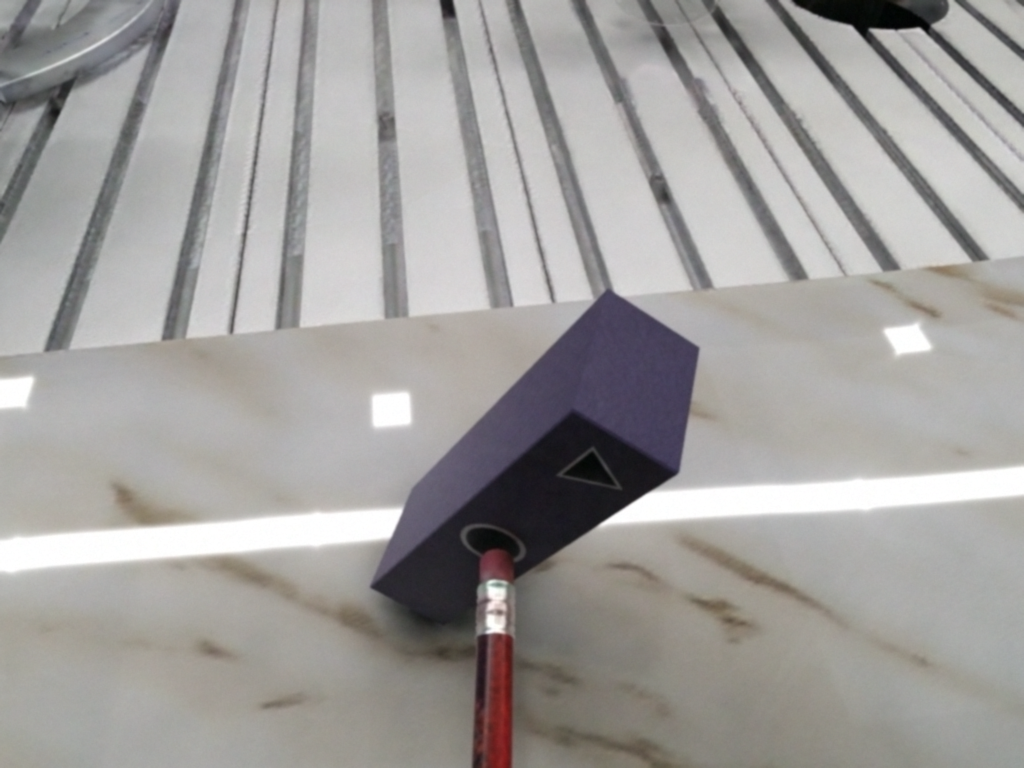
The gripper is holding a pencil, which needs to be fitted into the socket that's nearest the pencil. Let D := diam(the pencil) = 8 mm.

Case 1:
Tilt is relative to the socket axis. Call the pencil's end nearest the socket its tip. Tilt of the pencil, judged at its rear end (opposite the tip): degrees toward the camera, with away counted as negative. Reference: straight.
3°
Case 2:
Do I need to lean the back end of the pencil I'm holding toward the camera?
No.
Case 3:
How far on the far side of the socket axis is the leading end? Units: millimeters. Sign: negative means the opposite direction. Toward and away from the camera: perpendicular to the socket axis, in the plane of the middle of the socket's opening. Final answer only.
-2
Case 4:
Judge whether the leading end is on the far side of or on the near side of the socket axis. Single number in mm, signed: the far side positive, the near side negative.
-2
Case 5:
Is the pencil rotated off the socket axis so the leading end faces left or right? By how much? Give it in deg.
14° left
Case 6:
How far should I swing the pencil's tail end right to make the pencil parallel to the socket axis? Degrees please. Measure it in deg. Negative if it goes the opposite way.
-14
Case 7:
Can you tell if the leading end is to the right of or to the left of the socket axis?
Right
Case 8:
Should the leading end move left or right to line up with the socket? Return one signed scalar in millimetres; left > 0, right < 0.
2
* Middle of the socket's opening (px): (492, 543)
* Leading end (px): (497, 556)
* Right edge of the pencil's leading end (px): (513, 557)
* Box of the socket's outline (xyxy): [465, 527, 520, 559]
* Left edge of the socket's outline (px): (465, 534)
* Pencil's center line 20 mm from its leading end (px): (495, 644)
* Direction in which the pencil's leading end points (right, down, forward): [0.01, -0.74, 0.67]
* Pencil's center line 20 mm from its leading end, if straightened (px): (469, 640)
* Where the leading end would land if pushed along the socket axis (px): (502, 541)
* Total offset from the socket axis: 3 mm
